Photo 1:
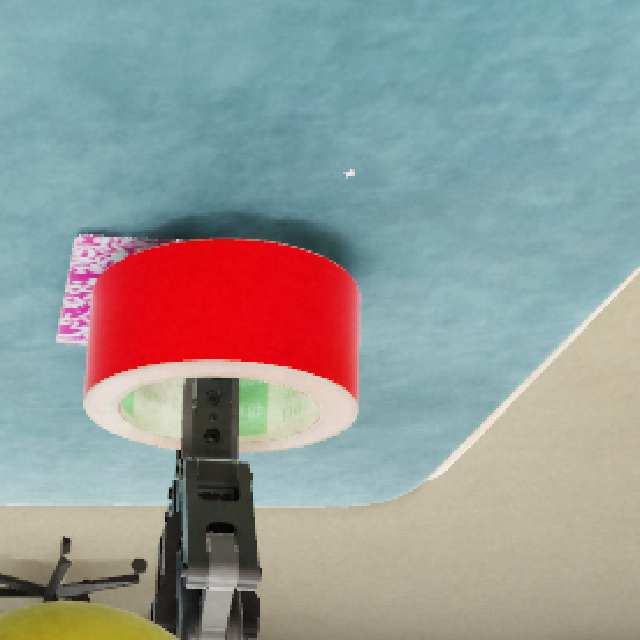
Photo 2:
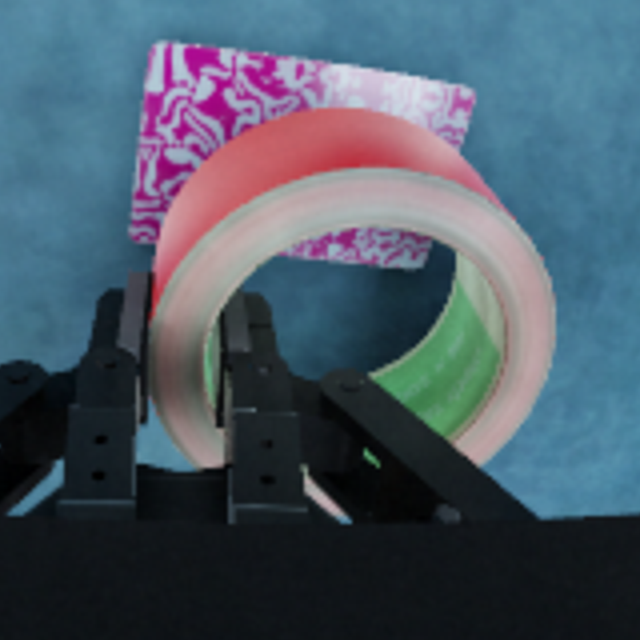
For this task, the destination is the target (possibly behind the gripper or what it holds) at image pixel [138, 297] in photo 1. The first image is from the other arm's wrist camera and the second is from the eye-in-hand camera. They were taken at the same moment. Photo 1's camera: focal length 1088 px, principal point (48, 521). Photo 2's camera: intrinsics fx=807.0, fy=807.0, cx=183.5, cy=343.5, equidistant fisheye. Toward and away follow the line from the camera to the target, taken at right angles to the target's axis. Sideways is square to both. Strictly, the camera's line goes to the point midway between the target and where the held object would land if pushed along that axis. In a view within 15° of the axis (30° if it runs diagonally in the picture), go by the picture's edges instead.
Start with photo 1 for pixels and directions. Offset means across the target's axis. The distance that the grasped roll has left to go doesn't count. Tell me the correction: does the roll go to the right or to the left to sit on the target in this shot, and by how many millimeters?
To the left, 32.4 millimeters
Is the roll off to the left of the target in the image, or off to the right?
It's off to the right.
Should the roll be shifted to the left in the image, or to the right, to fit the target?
It should be shifted to the left.
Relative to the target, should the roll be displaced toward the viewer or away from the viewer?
Away from the viewer
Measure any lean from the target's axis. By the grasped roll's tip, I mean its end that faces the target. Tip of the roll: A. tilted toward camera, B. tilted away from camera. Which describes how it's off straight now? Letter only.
A
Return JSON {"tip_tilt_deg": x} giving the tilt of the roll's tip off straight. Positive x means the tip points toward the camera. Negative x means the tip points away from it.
{"tip_tilt_deg": 3}
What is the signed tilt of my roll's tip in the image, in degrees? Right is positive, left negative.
4°
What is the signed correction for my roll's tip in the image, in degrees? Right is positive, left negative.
-4°
